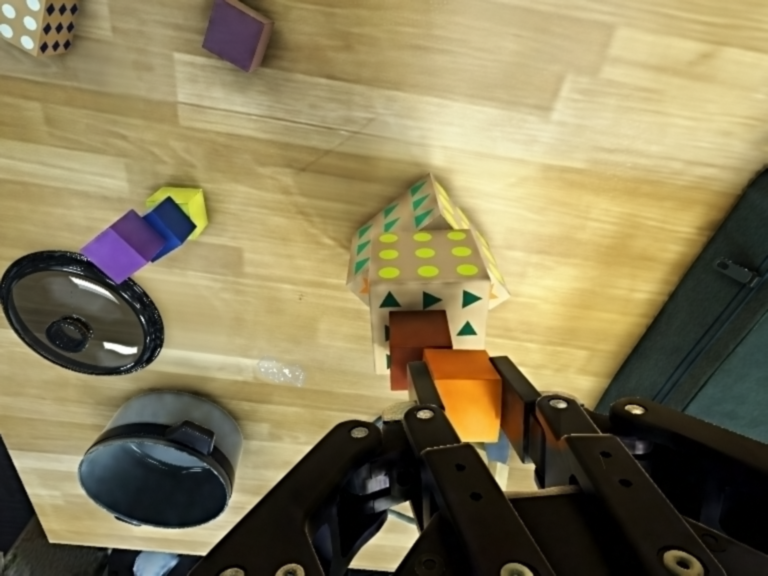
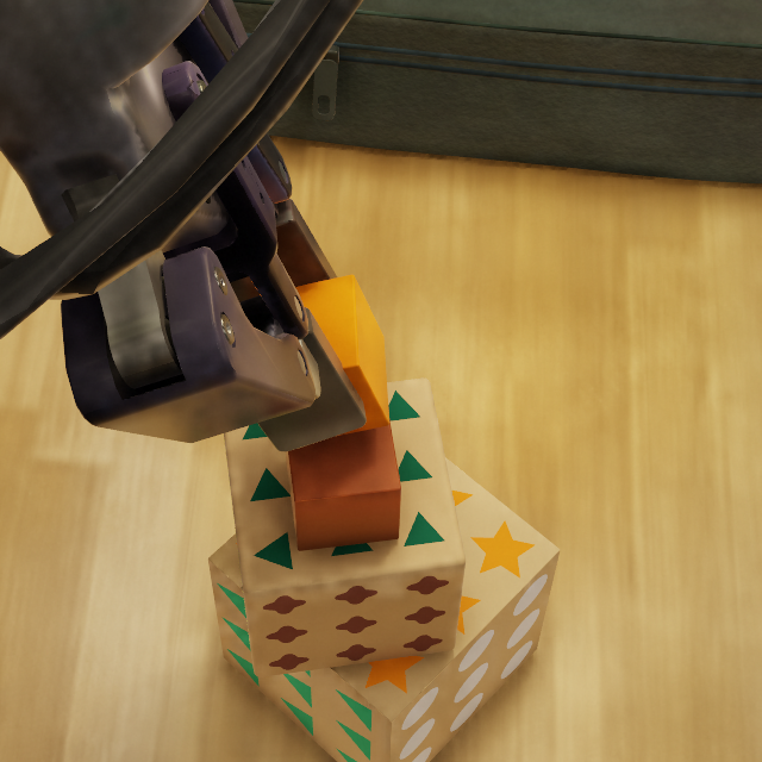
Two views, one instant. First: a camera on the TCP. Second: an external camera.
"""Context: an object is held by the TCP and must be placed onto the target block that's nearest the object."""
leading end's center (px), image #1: [451, 377]
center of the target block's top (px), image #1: [420, 369]
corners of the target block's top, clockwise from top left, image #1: [389, 347], [453, 345], [450, 390], [390, 391]
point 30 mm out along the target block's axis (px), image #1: [426, 427]
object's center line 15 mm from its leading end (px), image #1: [460, 396]
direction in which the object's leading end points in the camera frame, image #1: [-0.06, -0.28, 0.96]
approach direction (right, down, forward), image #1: [0.00, -0.54, 0.84]
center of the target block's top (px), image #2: [341, 447]
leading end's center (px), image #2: [335, 391]
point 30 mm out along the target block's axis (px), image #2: [340, 377]
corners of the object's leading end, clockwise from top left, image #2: [282, 357], [384, 336], [390, 426], [284, 447]
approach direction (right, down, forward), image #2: [-0.02, 0.53, 0.85]
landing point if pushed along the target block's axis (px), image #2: [335, 402]
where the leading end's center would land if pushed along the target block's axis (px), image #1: [450, 369]

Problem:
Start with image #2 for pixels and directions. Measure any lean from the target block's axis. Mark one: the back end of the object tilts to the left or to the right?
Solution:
left

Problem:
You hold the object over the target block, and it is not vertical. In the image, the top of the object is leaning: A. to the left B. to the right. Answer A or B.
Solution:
A

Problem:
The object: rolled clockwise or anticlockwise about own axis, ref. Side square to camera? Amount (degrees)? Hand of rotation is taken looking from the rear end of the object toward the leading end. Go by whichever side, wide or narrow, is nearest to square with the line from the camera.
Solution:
21 degrees clockwise

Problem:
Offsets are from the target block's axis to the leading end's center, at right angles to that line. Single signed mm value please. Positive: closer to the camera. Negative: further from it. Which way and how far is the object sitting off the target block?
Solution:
-12

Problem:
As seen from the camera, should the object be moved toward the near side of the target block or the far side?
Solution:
near

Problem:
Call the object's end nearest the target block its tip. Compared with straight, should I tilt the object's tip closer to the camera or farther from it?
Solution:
Farther from the camera.

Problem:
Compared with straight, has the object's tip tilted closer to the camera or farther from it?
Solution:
Closer to the camera.

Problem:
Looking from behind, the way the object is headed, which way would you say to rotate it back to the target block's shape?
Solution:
Counterclockwise.

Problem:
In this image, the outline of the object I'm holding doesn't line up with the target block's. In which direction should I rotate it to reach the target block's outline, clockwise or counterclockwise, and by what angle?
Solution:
Counterclockwise, 5°.
